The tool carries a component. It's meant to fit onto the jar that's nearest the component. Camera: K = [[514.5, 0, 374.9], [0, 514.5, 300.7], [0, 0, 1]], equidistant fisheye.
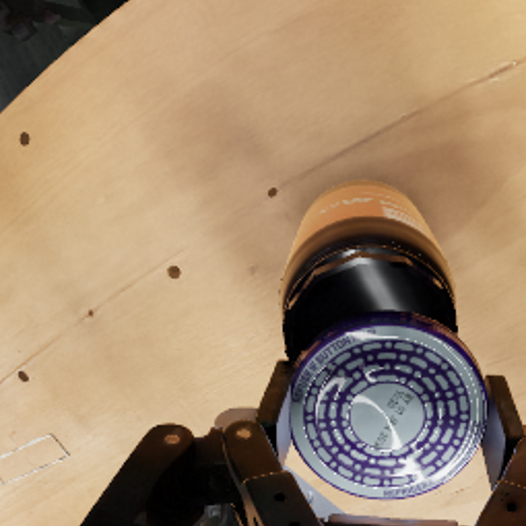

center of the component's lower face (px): (386, 406)
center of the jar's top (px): (371, 341)
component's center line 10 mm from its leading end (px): (387, 419)
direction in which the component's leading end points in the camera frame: [0.01, -0.24, 0.97]
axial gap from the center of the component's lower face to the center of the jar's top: 12.3 mm
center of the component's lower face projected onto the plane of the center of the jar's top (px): (384, 386)
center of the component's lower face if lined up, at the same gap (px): (373, 358)
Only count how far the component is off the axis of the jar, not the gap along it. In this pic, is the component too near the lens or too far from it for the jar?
Too far
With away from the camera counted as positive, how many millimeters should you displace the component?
-18.7 mm
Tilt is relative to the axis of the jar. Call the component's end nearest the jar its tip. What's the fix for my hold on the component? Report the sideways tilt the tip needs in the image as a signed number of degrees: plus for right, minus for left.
-2°
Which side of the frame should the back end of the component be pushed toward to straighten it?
Right
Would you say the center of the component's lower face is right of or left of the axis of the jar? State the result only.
right
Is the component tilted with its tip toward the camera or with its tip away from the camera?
It's tilted 9° with its tip away from the camera.
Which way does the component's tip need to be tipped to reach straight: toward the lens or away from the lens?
Toward the lens, by 9°.
